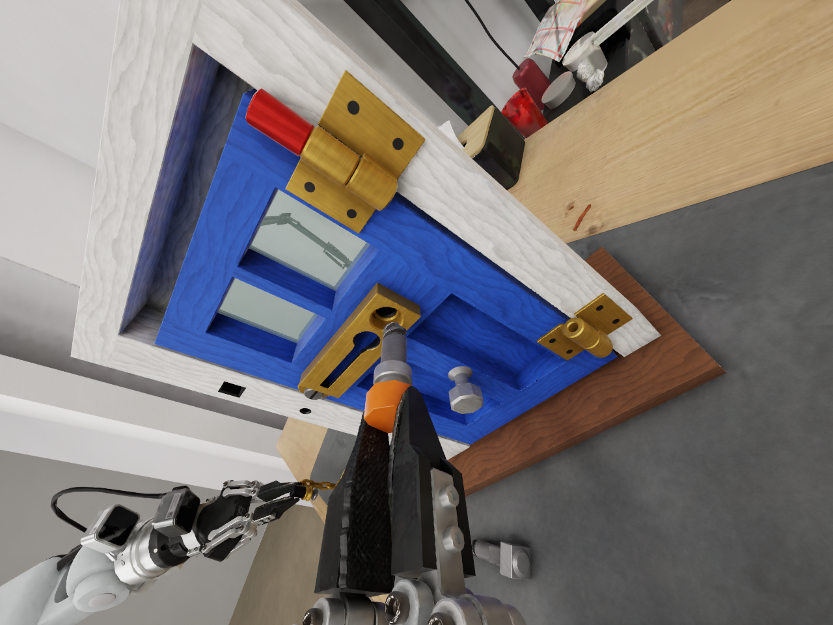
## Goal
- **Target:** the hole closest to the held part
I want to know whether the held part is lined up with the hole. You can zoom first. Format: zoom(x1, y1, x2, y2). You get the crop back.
zoom(340, 250, 480, 390)
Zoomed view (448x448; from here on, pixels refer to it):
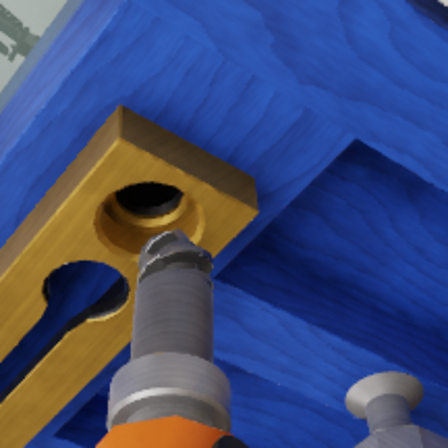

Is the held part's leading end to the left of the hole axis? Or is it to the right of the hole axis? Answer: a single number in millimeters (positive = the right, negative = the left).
+4.6
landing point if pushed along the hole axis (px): (175, 183)
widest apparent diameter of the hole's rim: 100 px
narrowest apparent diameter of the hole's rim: 73 px

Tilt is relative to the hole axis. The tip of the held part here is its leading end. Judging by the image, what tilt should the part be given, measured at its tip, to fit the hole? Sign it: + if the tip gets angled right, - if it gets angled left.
-3°

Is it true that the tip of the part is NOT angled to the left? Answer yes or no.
yes
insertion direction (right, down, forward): [-0.08, -0.67, 0.74]
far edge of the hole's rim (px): (150, 258)
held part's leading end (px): (177, 232)

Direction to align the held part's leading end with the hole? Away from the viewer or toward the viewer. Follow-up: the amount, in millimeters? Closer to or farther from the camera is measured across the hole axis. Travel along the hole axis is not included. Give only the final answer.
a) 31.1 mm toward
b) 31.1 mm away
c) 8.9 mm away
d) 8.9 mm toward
c
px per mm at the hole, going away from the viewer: 4.1

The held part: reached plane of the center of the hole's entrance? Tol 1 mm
no
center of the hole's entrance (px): (149, 222)
